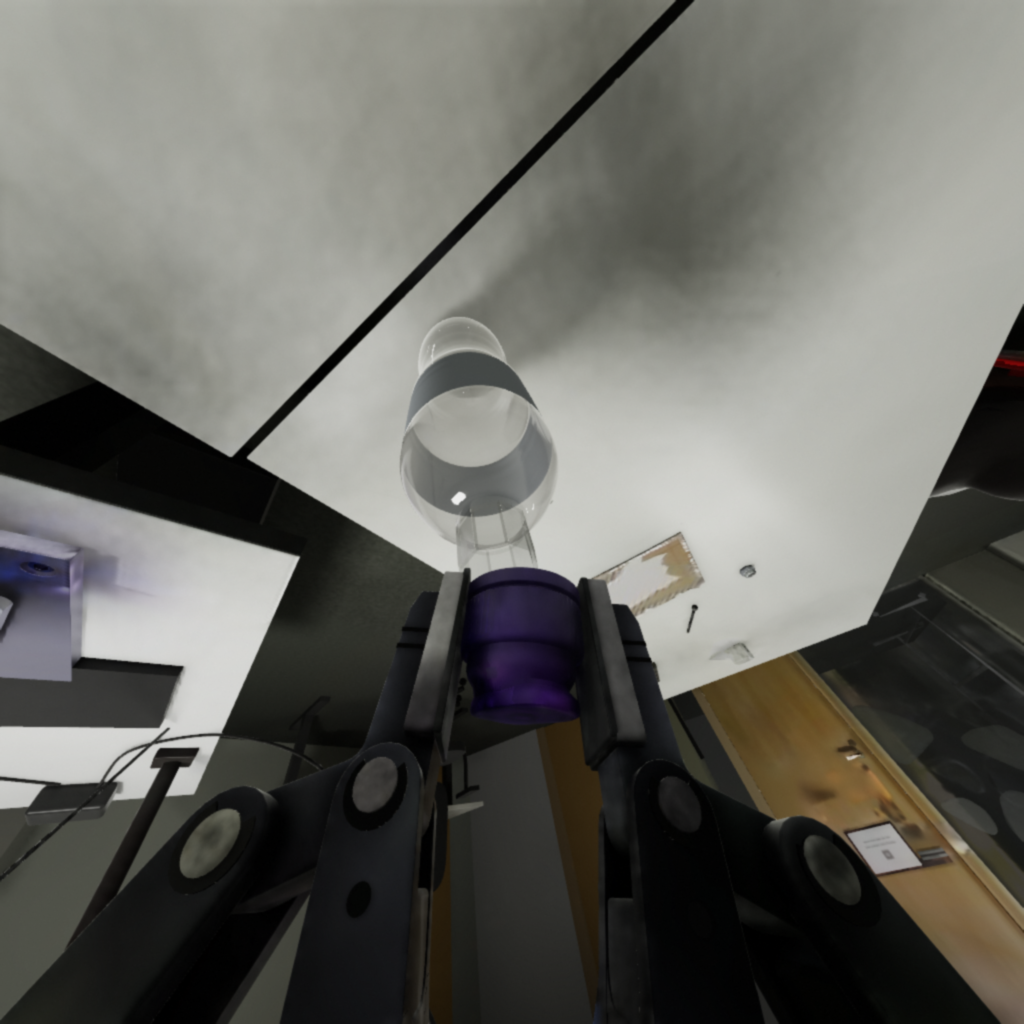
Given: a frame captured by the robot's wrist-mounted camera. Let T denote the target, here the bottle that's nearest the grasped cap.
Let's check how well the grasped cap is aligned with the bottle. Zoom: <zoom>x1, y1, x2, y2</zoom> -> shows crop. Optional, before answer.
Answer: <zoom>370, 470, 660, 760</zoom>
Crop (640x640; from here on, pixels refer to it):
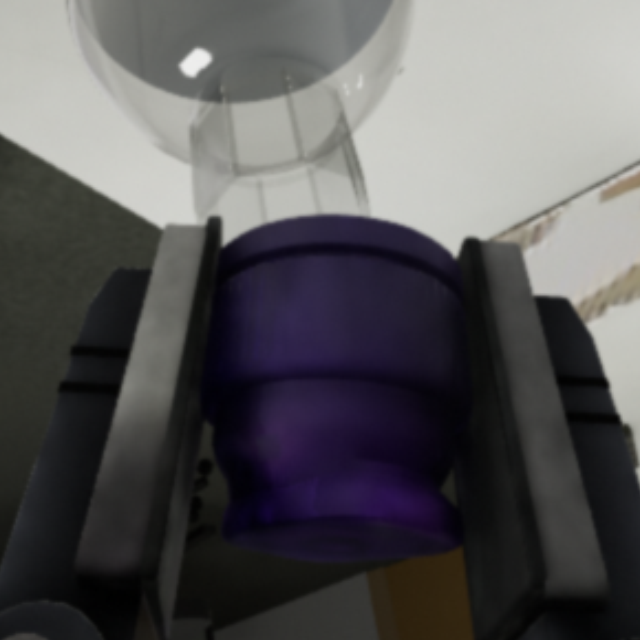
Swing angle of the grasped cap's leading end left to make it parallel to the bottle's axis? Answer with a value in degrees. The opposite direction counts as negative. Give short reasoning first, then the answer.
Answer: Leading end at (336, 280)
20 mm back along its center line: (334, 451)
If it were straight, that would be at (373, 442)
The difference has a component of 40.8 px left
At about 9.33 px/mm, that's 40.8 / 9.33 = 4.4 mm
Its rear end leans asin(4.4 / 20) = 13° that way, so its leading end points right
Final answer: 13
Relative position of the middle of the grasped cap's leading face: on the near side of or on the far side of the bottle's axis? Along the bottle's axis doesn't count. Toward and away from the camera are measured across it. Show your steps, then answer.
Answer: Leading end at (336, 280), bottle at (287, 217)
Gap along the axis ≈ 15.1 mm
Pushed straight on, it lands at (316, 191)
Its miss has a component of 19.8 px to the near side
Scale that way ≈ 4.28 px/mm
Offset = 19.8 / 4.28 = 4.6 mm
Final answer: Near side
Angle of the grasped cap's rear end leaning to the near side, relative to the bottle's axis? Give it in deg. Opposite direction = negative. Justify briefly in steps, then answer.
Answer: If it were straight, the grasped cap would be seen about 58° from end-on
It's seen about 63° from end-on
Its rear end leans 63 - 58 = 5° to the far side, so its leading end points to the near side
Final answer: -5
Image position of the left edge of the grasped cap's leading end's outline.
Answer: (212, 282)
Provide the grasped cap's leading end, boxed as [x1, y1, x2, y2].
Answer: [213, 211, 461, 333]
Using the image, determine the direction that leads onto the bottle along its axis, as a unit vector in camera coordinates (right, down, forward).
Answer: [-0.17, -0.65, 0.74]
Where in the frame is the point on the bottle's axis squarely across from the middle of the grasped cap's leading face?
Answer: (303, 307)
